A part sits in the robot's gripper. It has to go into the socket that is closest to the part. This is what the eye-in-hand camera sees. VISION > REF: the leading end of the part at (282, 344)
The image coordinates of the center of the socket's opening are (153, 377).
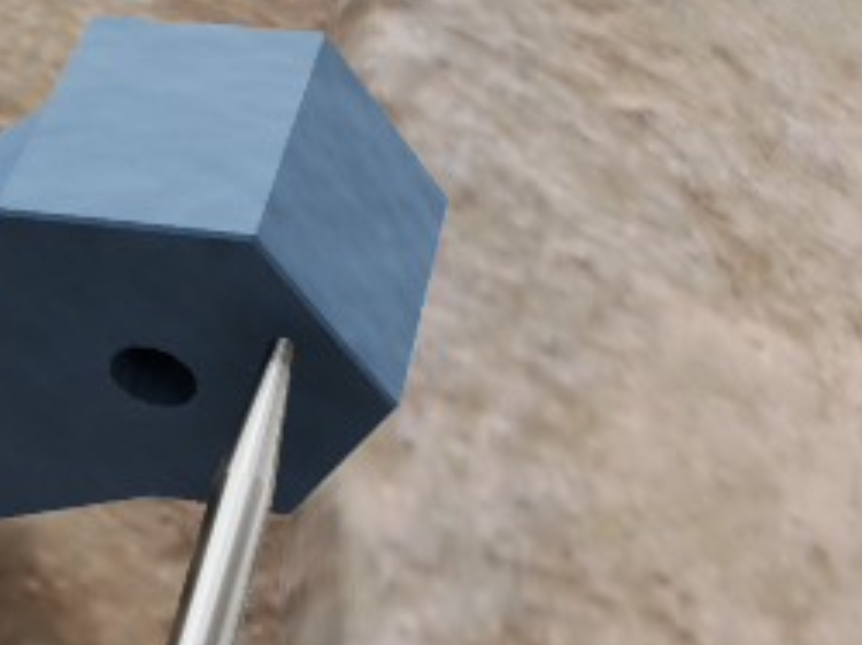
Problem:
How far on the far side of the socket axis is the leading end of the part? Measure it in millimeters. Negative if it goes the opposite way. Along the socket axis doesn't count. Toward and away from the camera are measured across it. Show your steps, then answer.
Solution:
Leading end at (282, 344), socket at (153, 377)
Gap along the axis ≈ 1.4 mm
Pushed straight in, it lands at (285, 334)
Its miss has a component of 82.7 px towards the camera
Scale that way ≈ 5.62 px/mm
Offset = 82.7 / 5.62 = 14.7 mm
So: -14.7
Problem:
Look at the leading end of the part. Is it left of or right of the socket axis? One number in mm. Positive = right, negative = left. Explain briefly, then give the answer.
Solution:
Leading end at (282, 344), socket at (153, 377)
Gap along the axis ≈ 1.4 mm
Pushed straight in, it lands at (285, 334)
Its miss has a component of 112.0 px right
Scale that way ≈ 9.22 px/mm
Offset = 112.0 / 9.22 = 12.1 mm
So: 12.1
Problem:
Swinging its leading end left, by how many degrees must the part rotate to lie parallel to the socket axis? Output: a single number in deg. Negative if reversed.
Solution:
-1
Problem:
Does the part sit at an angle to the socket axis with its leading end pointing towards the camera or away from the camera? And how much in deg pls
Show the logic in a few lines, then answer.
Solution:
Leading end at (282, 344)
30 mm back along its center line: (223, 567)
If it were straight, that would be at (210, 584)
The difference has a component of 18.2 px towards the camera
At about 5.41 px/mm, that's 18.2 / 5.41 = 3.4 mm
Its tail end leans asin(3.4 / 30) = 7° that way, so its leading end points away from the camera
So: Away, 7 degrees
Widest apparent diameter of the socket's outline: 91 px
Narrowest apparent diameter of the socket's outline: 54 px
